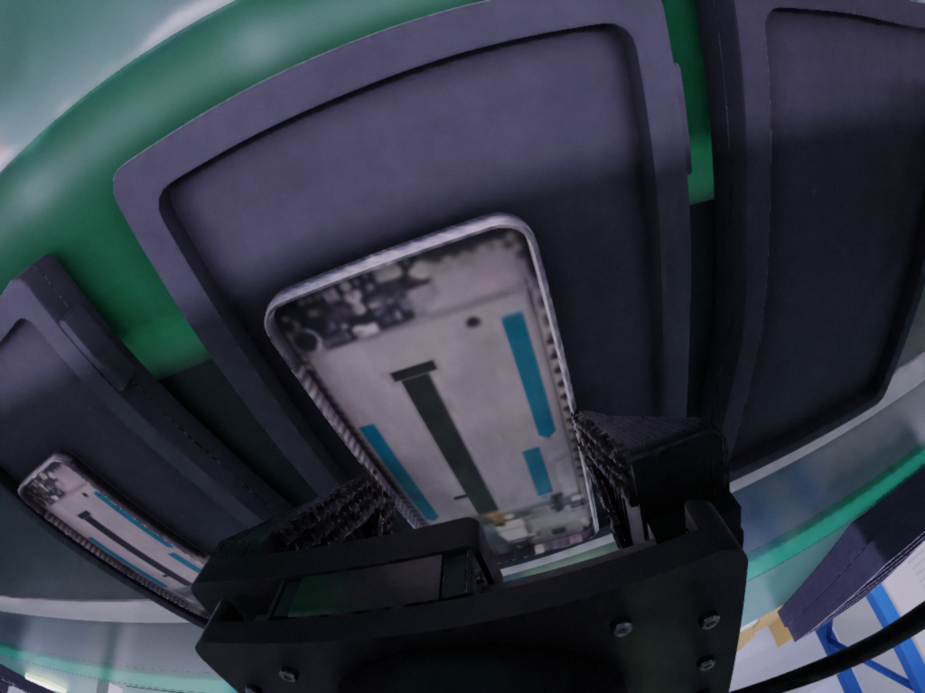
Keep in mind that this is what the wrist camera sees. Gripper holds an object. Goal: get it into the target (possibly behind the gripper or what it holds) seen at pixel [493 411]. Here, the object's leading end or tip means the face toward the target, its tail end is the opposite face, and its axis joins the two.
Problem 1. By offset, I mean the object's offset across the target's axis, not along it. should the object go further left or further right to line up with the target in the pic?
further right

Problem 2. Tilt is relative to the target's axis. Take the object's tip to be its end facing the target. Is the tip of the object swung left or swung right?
It's swung right.

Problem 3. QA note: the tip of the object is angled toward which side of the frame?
Right

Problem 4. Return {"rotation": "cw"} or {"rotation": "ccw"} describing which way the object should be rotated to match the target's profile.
{"rotation": "cw"}

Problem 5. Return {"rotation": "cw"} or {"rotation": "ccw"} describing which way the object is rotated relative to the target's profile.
{"rotation": "ccw"}

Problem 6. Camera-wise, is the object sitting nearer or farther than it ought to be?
farther

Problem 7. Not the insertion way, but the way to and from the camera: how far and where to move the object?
10 mm closer to the camera

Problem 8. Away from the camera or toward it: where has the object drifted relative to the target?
Away from it
